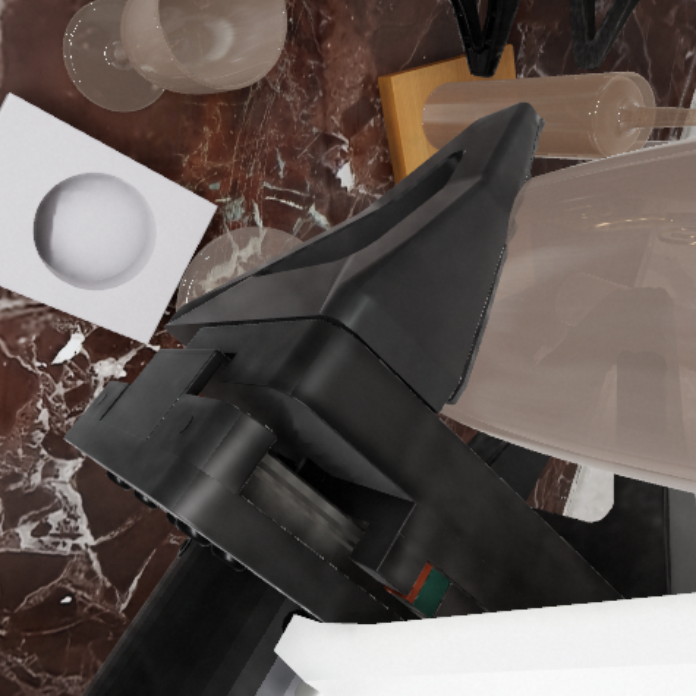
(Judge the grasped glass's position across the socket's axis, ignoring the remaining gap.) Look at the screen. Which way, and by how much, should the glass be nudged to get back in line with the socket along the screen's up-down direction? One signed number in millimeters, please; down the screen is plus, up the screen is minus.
-6 mm

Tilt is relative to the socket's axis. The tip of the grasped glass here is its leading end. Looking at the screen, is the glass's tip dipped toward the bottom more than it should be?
Yes

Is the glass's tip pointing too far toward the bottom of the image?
Yes

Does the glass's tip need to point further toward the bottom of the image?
No

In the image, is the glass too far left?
No

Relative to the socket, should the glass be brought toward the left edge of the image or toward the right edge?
It should be brought toward the left edge.
